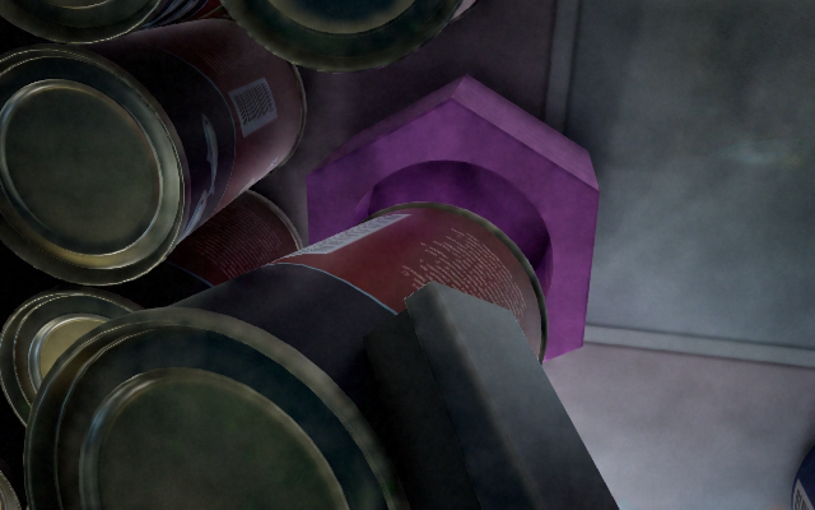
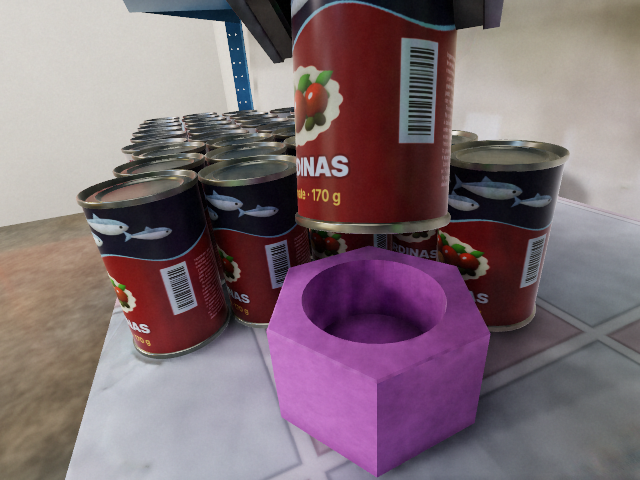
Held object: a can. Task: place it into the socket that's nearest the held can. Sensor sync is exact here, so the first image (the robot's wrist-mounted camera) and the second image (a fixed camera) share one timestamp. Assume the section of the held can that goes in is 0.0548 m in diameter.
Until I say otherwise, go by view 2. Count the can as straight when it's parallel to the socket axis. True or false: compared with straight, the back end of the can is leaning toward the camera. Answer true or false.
false
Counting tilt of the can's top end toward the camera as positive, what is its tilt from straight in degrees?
-14°
